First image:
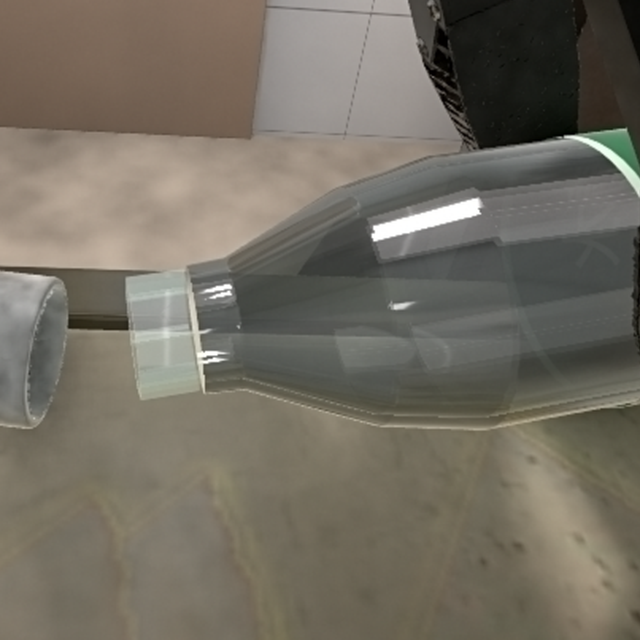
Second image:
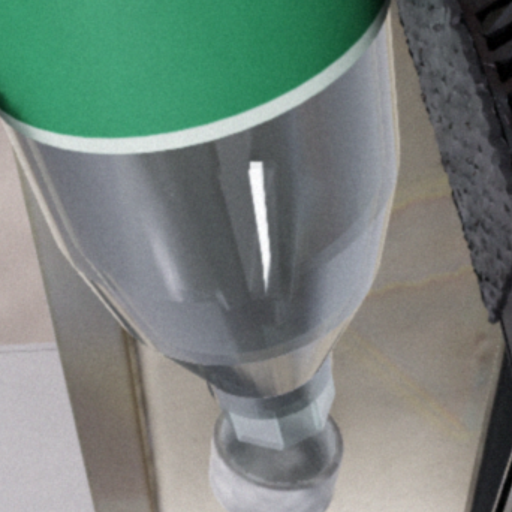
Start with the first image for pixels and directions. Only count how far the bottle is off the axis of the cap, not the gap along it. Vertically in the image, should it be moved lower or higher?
Lower
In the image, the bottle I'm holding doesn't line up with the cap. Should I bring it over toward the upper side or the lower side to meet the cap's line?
lower
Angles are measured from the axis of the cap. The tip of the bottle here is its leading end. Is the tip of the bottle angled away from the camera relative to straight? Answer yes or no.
no
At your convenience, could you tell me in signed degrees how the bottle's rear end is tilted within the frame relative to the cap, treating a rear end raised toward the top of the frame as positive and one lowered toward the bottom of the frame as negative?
+15°
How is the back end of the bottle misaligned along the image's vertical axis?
Tilted up
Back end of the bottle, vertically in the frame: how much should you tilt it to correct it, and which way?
15°, down
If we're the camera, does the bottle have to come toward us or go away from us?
away from us
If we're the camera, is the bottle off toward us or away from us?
toward us
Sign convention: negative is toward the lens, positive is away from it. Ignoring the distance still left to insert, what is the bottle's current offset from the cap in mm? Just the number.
-1.7
